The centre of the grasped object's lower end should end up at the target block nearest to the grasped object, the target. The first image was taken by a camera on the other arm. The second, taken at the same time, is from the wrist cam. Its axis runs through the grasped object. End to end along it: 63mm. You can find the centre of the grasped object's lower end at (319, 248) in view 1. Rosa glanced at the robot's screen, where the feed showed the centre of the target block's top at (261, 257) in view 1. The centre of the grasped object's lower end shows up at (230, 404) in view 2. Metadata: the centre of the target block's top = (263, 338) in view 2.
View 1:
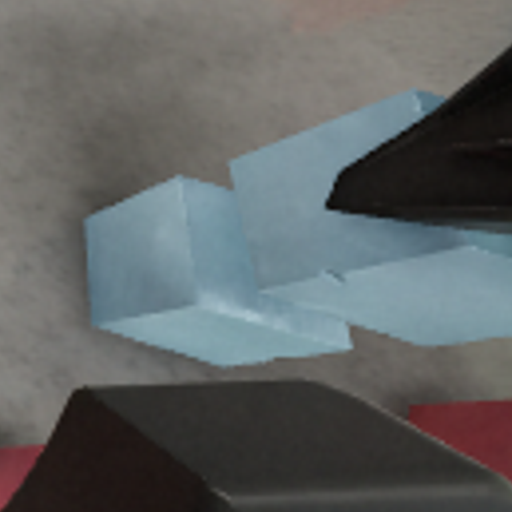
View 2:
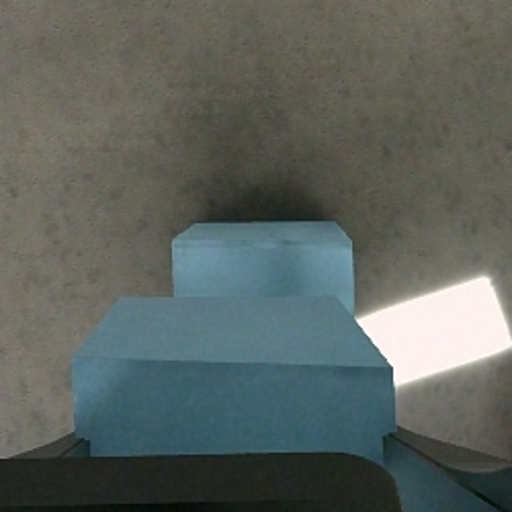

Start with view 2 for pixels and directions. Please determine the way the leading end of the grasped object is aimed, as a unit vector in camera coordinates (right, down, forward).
[0.01, 0.09, 1.00]
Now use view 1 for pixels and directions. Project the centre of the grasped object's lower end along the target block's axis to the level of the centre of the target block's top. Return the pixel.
(242, 270)
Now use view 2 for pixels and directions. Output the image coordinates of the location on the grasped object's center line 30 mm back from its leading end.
(231, 451)
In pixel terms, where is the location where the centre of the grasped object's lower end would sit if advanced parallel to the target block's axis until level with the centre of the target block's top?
(237, 366)
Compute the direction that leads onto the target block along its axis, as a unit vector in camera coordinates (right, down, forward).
[0.10, 0.06, 0.99]
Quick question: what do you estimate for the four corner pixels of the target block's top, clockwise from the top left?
(171, 239), (352, 236), (361, 442), (175, 439)
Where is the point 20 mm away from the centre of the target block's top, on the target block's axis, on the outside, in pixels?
(262, 357)
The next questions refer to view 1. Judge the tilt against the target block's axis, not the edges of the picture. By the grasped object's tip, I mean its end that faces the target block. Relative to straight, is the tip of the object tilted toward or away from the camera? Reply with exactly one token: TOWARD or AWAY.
TOWARD
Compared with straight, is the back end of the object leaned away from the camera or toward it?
Away from the camera
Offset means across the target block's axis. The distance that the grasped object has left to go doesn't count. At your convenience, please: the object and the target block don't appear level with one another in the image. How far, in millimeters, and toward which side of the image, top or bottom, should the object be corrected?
Toward the top, 2.9 mm
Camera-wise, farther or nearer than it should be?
Nearer
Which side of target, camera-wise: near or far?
Near.
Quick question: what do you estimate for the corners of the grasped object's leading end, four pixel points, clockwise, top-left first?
(227, 161), (379, 207), (423, 347), (254, 293)
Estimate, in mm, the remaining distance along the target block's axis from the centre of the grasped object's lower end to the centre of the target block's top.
32.2 mm
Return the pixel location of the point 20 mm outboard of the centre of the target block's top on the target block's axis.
(307, 243)
